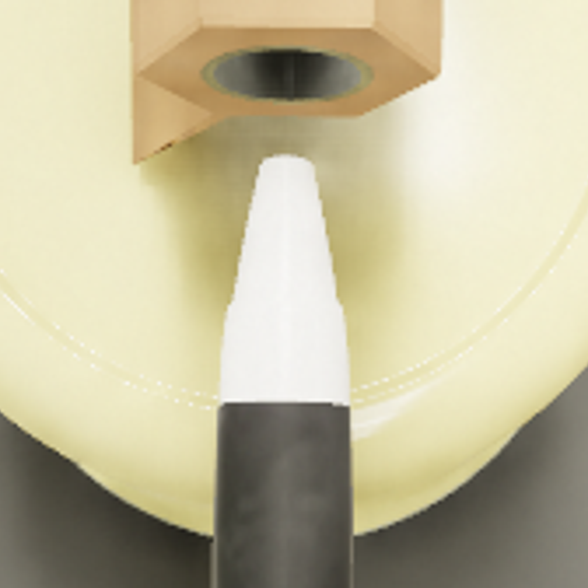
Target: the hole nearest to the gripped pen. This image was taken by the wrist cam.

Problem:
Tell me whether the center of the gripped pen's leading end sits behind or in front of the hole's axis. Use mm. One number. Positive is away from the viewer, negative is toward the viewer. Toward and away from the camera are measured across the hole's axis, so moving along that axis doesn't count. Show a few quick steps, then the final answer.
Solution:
Leading end at (286, 162), hole at (287, 76)
Gap along the axis ≈ 5.5 mm
Pushed straight in, it lands at (287, 88)
Its miss has a component of 12.2 px away from the viewer
Scale that way ≈ 4.4 px/mm
Offset = 12.2 / 4.4 = 2.8 mm
Answer: 2.8
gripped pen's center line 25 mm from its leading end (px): (283, 487)
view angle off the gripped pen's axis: 76 deg
